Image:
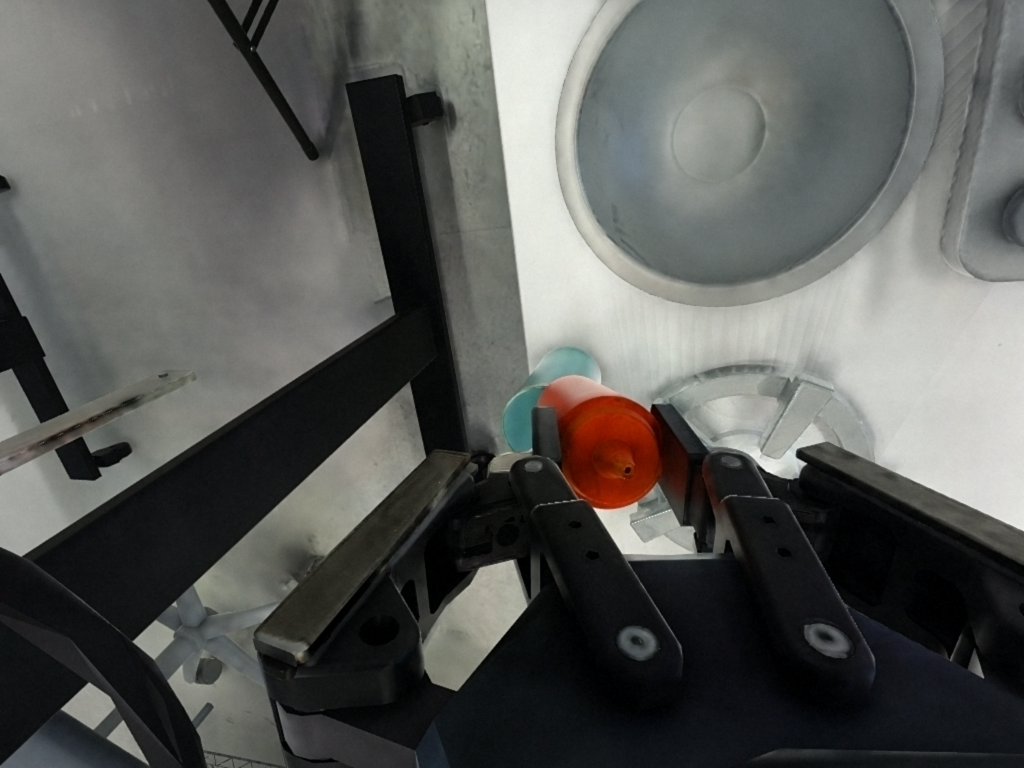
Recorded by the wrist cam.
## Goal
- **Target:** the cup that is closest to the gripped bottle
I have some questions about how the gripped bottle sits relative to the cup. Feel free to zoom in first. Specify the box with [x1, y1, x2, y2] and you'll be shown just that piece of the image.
[350, 280, 770, 700]
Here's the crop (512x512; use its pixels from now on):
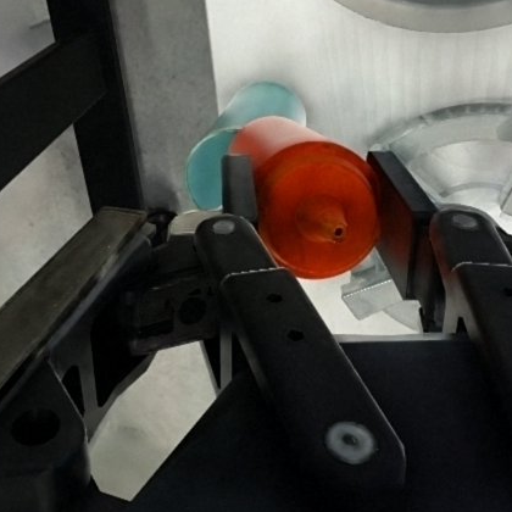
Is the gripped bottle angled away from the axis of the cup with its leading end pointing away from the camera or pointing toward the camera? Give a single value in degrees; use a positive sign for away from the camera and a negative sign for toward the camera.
23
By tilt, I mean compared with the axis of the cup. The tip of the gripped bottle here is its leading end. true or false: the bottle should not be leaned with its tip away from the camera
true
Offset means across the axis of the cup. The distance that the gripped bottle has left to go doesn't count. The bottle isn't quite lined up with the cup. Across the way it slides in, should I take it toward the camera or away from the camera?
away
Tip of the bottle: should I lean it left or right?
Right.
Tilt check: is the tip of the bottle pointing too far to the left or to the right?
left
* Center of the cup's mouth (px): (240, 182)
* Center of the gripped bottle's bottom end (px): (272, 160)
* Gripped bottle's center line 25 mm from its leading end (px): (281, 171)
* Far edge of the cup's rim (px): (224, 225)
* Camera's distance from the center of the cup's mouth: 26.1 cm
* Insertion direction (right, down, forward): [0.26, -0.41, 0.88]
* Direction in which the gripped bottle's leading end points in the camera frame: [-0.01, -0.10, 1.00]
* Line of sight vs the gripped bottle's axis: 11 degrees
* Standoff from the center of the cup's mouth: 9 mm
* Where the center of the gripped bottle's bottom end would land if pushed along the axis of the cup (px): (275, 150)
